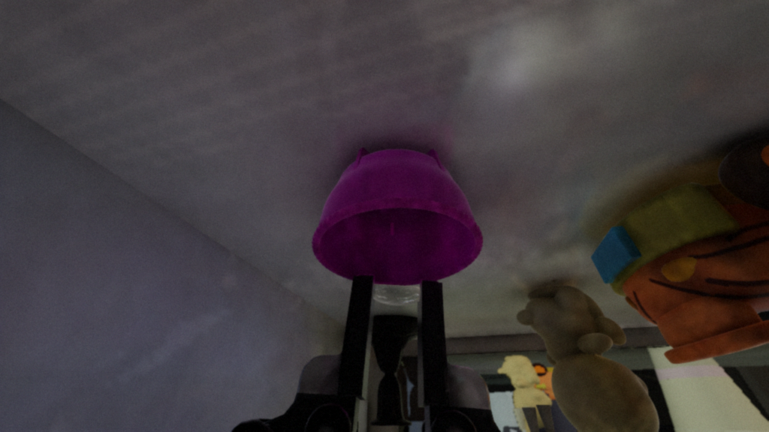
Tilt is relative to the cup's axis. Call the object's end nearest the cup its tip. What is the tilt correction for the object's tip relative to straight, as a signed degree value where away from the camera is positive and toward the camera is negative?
+22°

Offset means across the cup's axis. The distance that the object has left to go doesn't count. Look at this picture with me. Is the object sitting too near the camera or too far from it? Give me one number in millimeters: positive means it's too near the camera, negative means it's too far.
-15.4 mm

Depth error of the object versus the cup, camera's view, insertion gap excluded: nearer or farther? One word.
farther

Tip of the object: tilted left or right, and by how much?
Right by 4°
